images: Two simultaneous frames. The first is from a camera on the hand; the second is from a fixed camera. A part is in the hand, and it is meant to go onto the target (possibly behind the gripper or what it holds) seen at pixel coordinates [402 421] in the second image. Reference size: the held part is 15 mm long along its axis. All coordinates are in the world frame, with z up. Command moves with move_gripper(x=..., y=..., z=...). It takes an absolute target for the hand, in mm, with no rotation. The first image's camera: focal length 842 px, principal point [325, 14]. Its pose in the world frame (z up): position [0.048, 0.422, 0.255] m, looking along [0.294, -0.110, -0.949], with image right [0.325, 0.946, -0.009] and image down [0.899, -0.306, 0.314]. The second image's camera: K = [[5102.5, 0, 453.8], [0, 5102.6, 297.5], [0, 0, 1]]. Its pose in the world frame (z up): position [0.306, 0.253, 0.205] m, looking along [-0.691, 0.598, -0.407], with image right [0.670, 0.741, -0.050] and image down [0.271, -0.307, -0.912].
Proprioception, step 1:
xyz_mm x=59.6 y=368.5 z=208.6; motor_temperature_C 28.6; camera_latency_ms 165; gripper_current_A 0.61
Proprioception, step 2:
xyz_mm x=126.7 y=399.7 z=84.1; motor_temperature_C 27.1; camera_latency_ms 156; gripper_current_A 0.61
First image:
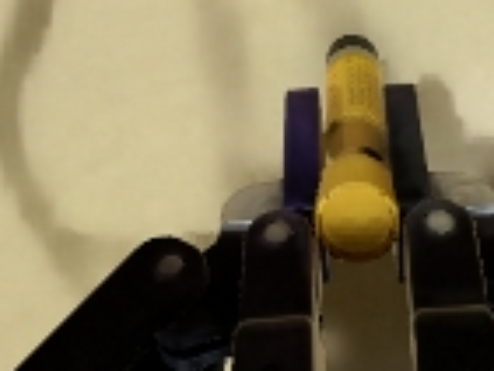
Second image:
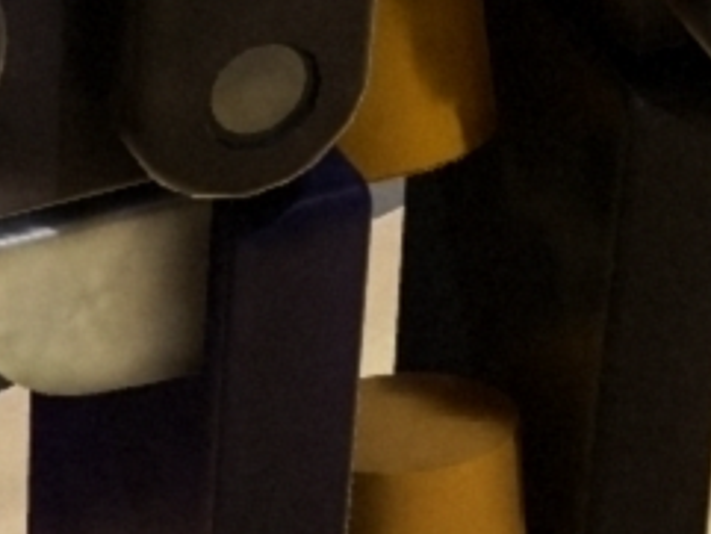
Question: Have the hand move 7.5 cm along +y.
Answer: move_gripper(x=126.7, y=474.7, z=84.1)
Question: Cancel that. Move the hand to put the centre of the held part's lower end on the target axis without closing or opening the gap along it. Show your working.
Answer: Now at x=126.7 y=399.7 z=84.1
Move by x=3.2 y=0.0 z=0.0
x: 126.7 + 3.2 = 129.9
y: 399.7 + 0.0 = 399.7
z: 84.1 + 0.0 = 84.1
Answer: move_gripper(x=129.9, y=399.7, z=84.1)
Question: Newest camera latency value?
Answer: 156 ms
